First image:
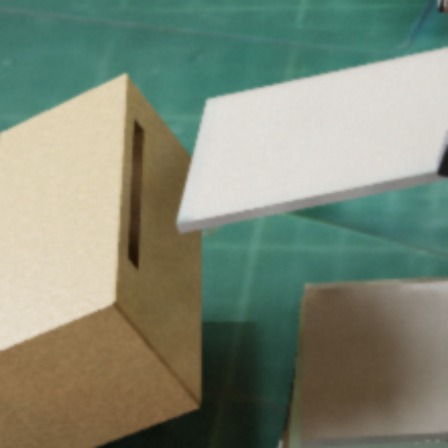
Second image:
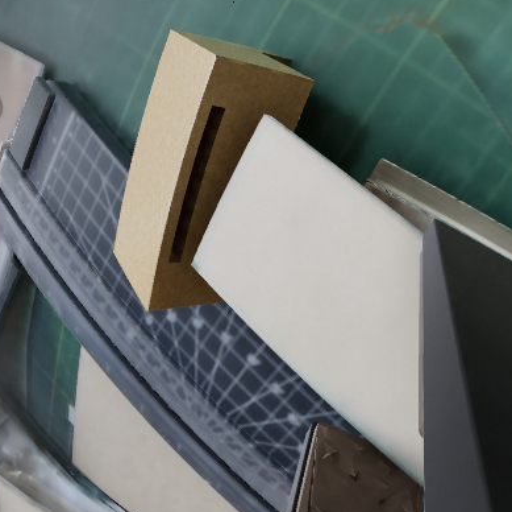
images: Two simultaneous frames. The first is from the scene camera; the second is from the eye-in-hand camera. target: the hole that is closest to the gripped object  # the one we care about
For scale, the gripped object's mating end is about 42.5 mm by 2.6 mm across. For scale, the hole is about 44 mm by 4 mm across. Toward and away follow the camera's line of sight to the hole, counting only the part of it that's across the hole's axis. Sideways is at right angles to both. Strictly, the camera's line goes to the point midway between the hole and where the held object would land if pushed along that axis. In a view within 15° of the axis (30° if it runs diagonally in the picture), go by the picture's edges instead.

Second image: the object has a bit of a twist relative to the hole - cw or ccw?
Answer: cw

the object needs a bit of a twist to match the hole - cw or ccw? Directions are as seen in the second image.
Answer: ccw

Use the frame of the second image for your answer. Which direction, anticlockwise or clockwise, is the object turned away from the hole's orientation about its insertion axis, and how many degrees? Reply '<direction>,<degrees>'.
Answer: clockwise,6

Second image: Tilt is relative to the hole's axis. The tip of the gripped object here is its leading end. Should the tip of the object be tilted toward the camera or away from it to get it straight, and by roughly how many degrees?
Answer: Away from the camera, 12°

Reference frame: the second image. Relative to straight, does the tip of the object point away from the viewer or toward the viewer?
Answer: toward

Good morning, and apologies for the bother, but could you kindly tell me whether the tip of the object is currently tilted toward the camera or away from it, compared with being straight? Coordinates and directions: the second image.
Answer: Toward

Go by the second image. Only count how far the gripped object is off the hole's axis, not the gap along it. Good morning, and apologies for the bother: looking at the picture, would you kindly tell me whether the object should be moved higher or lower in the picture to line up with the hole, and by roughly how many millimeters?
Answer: Lower, by 5.2 mm

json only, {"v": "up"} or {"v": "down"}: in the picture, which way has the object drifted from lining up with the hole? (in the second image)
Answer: {"v": "up"}

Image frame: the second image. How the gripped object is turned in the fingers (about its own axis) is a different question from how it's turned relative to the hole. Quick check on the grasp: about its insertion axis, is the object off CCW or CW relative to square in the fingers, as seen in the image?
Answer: CW

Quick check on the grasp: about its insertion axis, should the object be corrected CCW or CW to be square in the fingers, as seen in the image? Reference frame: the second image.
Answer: CCW

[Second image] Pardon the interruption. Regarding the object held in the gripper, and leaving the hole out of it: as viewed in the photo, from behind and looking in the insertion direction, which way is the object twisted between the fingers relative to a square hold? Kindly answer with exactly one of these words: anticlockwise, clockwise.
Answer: clockwise
